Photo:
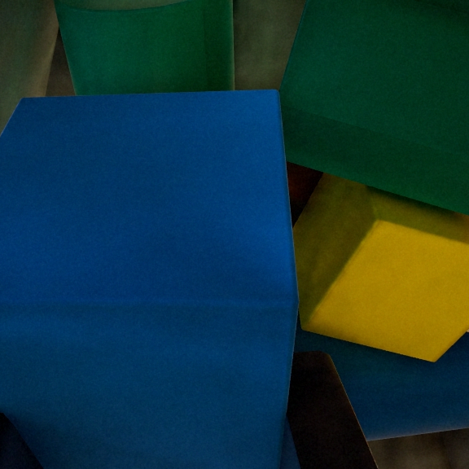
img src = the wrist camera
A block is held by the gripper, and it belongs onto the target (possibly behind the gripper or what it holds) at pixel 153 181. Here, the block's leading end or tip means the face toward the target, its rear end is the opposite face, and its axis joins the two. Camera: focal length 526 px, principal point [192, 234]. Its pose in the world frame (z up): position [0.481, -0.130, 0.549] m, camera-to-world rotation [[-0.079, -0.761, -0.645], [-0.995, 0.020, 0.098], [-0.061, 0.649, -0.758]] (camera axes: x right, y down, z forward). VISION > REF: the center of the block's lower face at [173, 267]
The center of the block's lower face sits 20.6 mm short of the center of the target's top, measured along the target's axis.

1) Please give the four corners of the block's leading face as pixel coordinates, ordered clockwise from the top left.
[19, 95], [279, 86], [266, 371], [113, 368]

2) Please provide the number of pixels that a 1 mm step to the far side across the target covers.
4.6

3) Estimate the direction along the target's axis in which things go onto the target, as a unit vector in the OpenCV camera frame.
[0.06, -0.65, 0.76]

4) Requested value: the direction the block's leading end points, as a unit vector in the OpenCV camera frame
[0.06, -0.71, 0.70]

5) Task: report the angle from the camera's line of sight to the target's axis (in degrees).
36

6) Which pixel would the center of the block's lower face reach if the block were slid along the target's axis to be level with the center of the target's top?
[183, 187]

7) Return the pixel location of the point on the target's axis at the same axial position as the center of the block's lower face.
[137, 260]

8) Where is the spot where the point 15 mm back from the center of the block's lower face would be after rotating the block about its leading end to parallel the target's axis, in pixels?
[162, 348]

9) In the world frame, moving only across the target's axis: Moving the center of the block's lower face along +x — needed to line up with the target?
yes

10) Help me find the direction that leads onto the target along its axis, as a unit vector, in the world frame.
[0.00, 0.00, -1.00]

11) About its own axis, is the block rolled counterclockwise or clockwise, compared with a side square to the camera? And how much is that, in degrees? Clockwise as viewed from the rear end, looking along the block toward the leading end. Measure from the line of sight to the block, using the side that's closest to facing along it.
10° counterclockwise

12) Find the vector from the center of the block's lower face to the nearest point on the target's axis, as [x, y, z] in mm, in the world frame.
[1.4, 5.3, 0.0]

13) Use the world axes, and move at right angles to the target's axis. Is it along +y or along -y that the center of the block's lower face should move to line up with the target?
+y

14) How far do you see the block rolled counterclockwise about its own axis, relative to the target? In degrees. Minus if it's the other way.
-1

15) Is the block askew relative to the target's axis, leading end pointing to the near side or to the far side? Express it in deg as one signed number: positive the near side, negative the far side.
5

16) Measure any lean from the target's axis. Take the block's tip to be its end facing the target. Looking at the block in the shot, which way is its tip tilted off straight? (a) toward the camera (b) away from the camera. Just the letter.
a

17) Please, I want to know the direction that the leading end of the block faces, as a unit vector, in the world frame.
[0.08, -0.01, -1.00]
